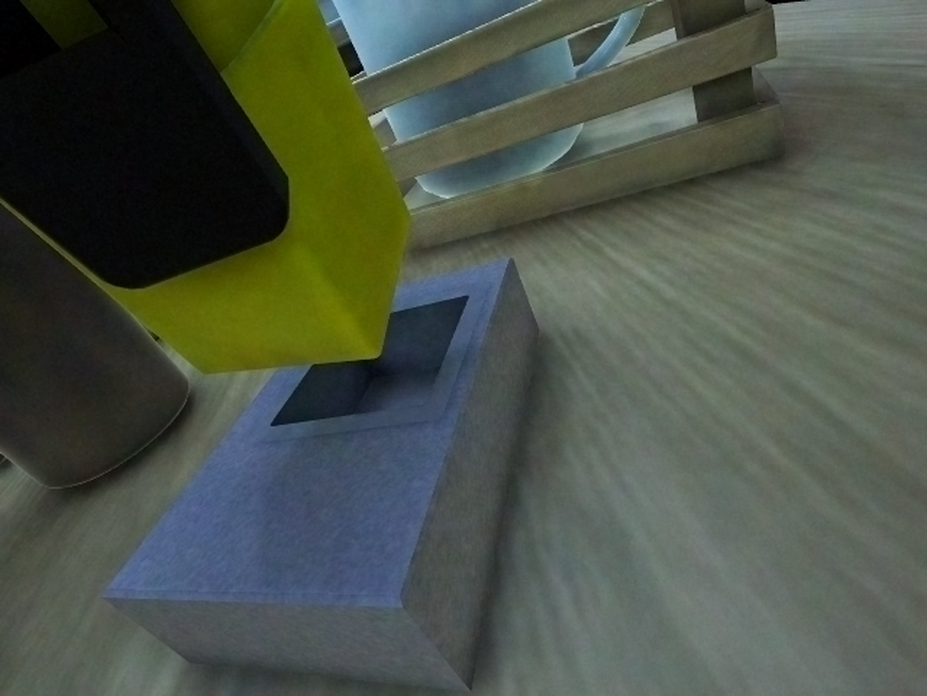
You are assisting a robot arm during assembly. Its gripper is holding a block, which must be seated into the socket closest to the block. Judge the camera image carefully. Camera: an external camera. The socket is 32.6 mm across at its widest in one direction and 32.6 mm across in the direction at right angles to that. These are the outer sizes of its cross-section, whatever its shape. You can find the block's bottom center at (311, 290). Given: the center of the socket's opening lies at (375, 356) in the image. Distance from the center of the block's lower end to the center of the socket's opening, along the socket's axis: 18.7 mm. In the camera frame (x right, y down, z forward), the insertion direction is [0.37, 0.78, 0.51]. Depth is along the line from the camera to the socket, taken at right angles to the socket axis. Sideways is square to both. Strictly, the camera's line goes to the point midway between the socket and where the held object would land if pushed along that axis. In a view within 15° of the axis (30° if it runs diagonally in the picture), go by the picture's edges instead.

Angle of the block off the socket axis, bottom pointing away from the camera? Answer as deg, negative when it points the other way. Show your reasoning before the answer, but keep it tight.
If it were straight, the block would be seen about 72° from end-on
It's seen about 54° from end-on
Its rear end leans 72 - 54 = 18° closer to the camera, so its bottom points farther from the camera
Final answer: 18
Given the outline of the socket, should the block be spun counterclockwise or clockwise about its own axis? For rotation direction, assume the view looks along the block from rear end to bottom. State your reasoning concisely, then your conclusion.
Across its bottom, its midline runs from (233, 300) to (397, 278)
Matched to the socket, that would run from (235, 297) to (397, 281)
So it's rolled about 2° counterclockwise
Final answer: clockwise
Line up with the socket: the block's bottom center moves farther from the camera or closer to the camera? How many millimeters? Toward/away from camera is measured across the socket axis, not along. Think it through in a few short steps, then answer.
Bottom at (311, 290), socket at (375, 356)
Gap along the axis ≈ 18.7 mm
Pushed straight in, it lands at (363, 374)
Its miss has a component of 9.4 px closer to the camera
Scale that way ≈ 2.44 px/mm
Offset = 9.4 / 2.44 = 3.9 mm
Final answer: farther, 3.9 mm
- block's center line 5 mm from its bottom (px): (296, 269)
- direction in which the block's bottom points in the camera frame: [0.27, 0.59, 0.76]
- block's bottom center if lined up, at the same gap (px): (326, 274)
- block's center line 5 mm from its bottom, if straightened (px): (296, 264)
